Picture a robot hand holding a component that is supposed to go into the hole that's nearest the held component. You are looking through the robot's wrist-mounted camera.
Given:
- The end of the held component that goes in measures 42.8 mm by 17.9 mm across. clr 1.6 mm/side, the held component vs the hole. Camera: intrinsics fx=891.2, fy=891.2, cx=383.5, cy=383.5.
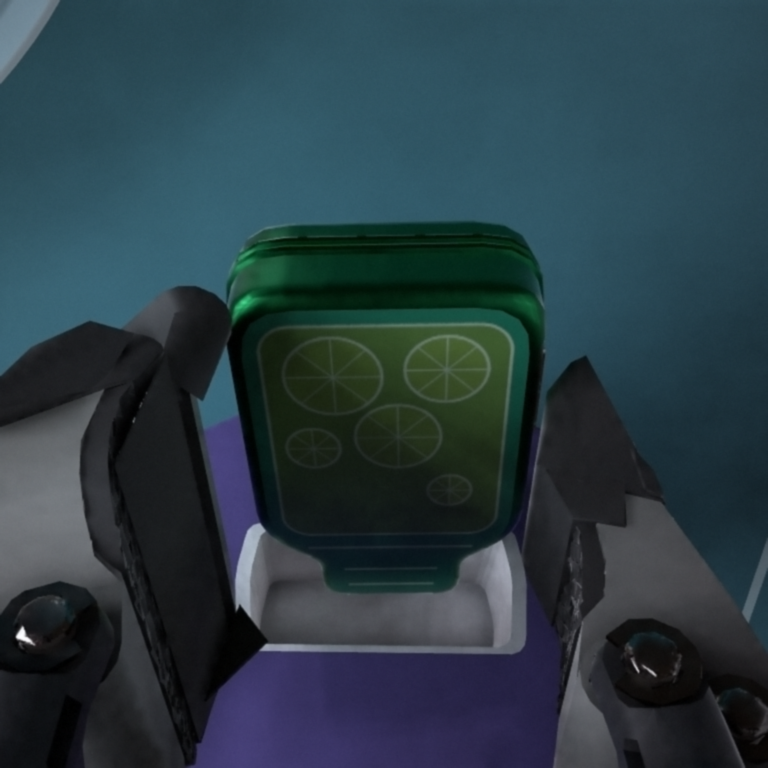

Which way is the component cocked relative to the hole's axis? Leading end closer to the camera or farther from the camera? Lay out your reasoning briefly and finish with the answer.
Leading end at (391, 559)
50 mm back along its center line: (385, 338)
If it were straight, that would be at (408, 397)
The difference has a component of 62.9 px farther from the camera
At about 5.97 px/mm, that's 62.9 / 5.97 = 10.5 mm
Its tail end leans asin(10.5 / 50) = 12° that way, so its leading end points closer to the camera
So: closer

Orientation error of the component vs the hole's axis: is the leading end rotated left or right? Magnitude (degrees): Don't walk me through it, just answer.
right, 5°

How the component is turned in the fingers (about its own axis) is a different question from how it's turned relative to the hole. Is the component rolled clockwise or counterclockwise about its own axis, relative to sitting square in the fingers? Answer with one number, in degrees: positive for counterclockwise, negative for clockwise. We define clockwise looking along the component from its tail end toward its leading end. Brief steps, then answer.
Across its leading end, its midline runs from (328, 559) to (454, 558)
Square in the fingers, that would run from (328, 560) to (454, 558)
So it's rolled about 0°
So: 0

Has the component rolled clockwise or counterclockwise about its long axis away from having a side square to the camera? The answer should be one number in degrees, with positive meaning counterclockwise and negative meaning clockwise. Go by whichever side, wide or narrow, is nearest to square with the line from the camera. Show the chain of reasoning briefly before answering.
Across its leading end, its midline runs from (328, 559) to (454, 558)
Square to the camera, that would run from (328, 560) to (454, 557)
So it's rolled about 1° clockwise
So: -1

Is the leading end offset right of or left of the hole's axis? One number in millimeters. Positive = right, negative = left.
1.2

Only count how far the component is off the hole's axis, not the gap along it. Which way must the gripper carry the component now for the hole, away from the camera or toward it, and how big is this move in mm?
Toward the camera, 4.2 mm.

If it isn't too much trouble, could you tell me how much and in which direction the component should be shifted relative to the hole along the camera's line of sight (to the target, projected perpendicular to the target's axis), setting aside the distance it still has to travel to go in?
4.2 mm toward the camera

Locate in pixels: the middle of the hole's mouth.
(381, 585)

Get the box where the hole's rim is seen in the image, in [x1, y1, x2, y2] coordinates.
[244, 528, 517, 647]

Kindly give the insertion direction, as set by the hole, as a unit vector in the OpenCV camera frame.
[-0.04, 0.58, 0.81]

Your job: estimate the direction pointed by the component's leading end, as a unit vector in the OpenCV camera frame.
[0.02, 0.74, 0.67]

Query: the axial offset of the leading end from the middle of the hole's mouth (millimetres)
2.2 mm

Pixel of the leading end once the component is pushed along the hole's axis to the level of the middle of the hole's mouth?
(390, 564)
